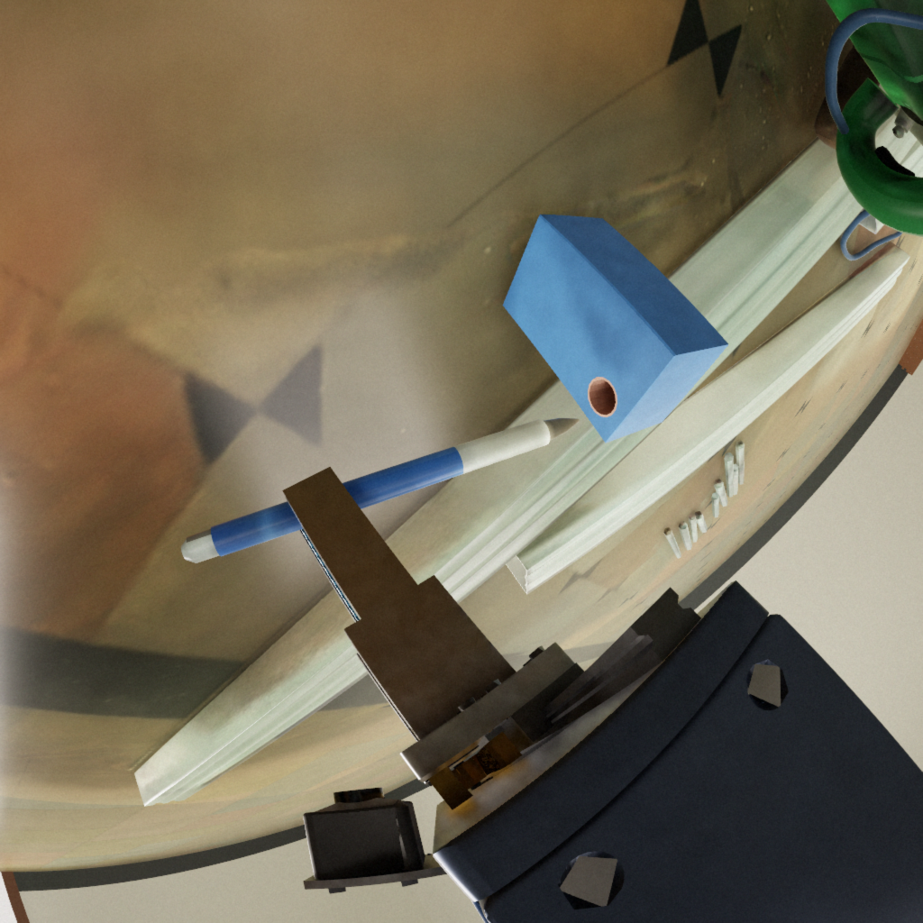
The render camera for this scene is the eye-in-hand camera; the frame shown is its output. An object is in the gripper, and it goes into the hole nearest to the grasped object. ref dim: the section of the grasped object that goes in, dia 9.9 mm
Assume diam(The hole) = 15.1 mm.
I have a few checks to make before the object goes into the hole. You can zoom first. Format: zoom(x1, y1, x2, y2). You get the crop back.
zoom(480, 340, 660, 520)
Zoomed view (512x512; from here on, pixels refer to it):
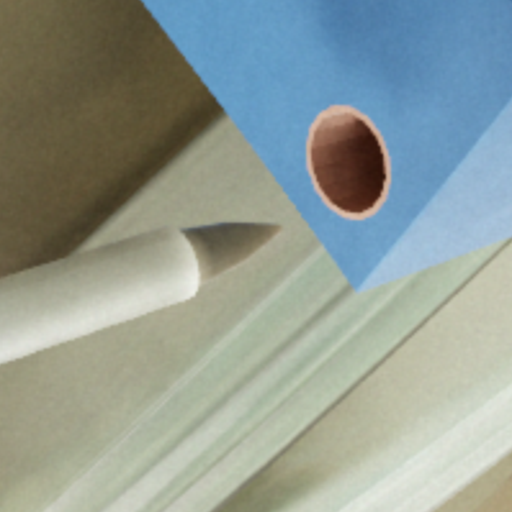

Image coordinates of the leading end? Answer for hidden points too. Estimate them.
(280, 227)

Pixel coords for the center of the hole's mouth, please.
(347, 162)

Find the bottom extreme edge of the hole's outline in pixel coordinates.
(362, 212)

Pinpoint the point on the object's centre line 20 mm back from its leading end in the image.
(158, 268)

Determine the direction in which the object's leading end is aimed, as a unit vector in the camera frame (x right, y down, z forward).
[0.90, -0.30, 0.32]

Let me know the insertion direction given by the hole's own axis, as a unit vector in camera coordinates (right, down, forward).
[0.86, -0.27, 0.44]

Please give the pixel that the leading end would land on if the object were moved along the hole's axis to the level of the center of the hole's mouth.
(376, 198)

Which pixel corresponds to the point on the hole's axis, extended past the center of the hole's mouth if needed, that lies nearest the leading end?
(250, 189)

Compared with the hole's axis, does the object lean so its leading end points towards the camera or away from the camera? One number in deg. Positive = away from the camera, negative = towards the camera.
-8

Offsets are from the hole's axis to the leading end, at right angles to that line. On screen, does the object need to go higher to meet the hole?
Yes

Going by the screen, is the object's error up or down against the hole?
The error is down on the screen.

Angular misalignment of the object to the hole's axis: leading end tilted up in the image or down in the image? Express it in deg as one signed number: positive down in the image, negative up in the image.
-1

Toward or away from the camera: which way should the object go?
Away from the camera

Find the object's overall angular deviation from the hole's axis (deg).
8
